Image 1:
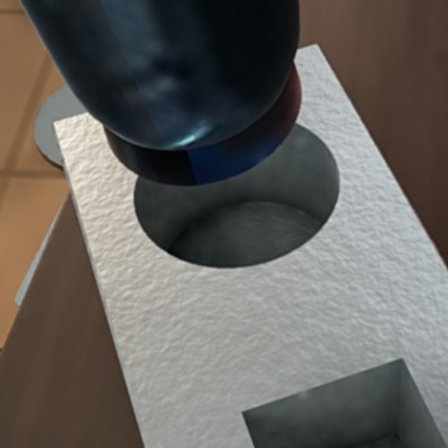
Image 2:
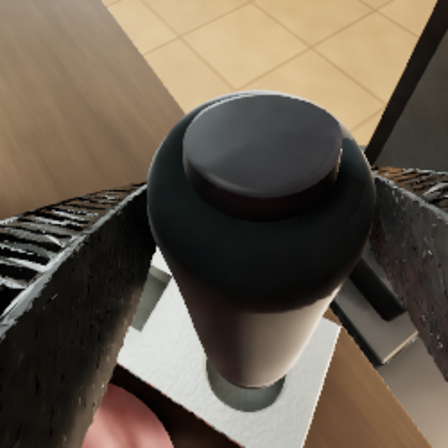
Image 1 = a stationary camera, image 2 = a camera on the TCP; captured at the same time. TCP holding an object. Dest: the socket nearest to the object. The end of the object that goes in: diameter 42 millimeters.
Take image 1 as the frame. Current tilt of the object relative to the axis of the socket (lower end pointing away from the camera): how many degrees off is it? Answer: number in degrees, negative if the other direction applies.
4
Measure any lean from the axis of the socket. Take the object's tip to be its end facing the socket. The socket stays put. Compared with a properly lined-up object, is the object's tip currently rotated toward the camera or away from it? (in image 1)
The tip is rotated 4° away from the camera.
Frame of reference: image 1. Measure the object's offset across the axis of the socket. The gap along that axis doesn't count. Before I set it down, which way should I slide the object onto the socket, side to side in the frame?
Right
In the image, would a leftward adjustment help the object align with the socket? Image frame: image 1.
No
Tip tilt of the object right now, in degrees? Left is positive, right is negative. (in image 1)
-5°
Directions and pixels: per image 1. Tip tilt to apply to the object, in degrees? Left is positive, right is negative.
+5°
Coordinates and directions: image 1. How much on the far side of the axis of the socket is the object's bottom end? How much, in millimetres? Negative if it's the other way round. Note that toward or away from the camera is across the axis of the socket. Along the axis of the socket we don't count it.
-1.5
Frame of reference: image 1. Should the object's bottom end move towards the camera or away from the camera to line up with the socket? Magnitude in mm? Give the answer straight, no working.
1.5 mm away
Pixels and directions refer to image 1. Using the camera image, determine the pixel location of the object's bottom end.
[202, 108]
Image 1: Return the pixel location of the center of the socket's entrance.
[236, 186]
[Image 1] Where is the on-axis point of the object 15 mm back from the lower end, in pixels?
[183, 49]
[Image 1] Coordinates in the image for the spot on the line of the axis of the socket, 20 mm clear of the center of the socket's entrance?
[223, 113]
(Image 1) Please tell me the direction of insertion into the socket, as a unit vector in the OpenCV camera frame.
[0.10, 0.56, 0.83]
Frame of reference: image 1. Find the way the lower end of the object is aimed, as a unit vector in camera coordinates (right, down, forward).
[0.17, 0.47, 0.86]
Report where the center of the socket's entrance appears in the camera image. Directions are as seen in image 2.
[247, 356]
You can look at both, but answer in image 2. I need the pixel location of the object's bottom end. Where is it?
[250, 339]
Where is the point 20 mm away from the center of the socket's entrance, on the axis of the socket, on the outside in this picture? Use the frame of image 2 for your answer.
[248, 350]
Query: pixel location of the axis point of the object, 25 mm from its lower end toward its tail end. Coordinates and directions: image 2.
[251, 320]
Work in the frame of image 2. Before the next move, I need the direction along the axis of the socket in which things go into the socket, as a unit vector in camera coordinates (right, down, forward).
[0.03, 0.60, 0.80]
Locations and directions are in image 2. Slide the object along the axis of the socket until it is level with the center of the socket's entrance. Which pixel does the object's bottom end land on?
[249, 347]
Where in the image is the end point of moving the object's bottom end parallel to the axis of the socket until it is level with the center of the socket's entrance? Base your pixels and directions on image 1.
[219, 194]
